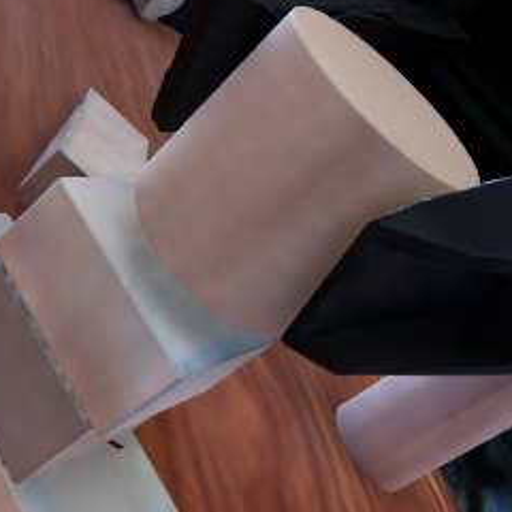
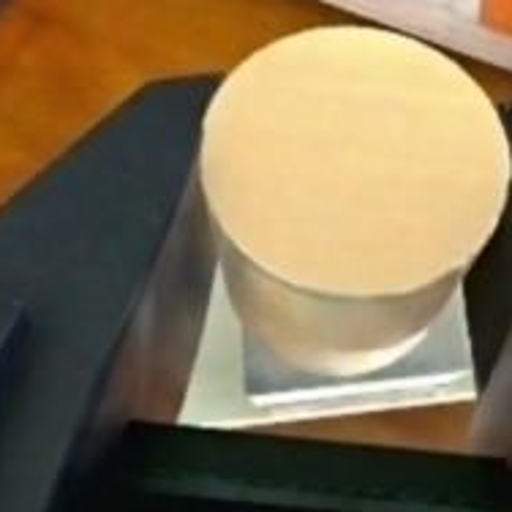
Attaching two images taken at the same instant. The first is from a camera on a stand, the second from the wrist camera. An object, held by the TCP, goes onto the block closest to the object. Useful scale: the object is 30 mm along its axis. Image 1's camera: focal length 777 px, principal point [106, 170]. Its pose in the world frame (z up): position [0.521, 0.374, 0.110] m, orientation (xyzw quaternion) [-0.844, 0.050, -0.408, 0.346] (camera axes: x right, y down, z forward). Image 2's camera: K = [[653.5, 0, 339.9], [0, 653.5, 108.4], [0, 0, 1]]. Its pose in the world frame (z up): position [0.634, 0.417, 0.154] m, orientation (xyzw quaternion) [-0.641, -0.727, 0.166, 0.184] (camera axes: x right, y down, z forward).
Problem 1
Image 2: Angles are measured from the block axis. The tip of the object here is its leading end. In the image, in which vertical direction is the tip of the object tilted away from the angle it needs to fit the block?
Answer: Down
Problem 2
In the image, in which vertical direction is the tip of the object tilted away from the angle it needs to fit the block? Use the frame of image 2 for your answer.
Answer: Down
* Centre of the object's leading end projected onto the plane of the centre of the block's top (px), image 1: [182, 274]
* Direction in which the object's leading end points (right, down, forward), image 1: [-0.59, 0.64, 0.49]
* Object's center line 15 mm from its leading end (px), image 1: [298, 173]
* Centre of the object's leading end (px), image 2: [336, 258]
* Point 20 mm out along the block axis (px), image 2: [359, 228]
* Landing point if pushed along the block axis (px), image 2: [333, 272]
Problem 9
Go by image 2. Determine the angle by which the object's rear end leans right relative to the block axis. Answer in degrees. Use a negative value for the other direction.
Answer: 0.8
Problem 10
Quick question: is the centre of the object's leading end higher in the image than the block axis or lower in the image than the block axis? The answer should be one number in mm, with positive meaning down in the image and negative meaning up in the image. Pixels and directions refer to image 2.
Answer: 0
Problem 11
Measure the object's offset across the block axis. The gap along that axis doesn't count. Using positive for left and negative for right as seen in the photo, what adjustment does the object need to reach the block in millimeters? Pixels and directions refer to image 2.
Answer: -2 mm
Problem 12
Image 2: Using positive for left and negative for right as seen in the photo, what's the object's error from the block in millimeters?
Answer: +2 mm
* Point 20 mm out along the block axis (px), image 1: [281, 174]
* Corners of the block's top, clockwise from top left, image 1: [58, 174], [169, 178], [279, 340], [183, 379]
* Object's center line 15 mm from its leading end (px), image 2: [344, 210]
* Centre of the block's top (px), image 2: [348, 273]
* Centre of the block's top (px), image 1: [175, 262]
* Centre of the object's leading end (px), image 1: [219, 244]
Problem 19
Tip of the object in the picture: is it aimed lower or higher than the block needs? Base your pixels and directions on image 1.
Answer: lower
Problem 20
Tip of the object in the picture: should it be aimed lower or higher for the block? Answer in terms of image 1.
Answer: higher
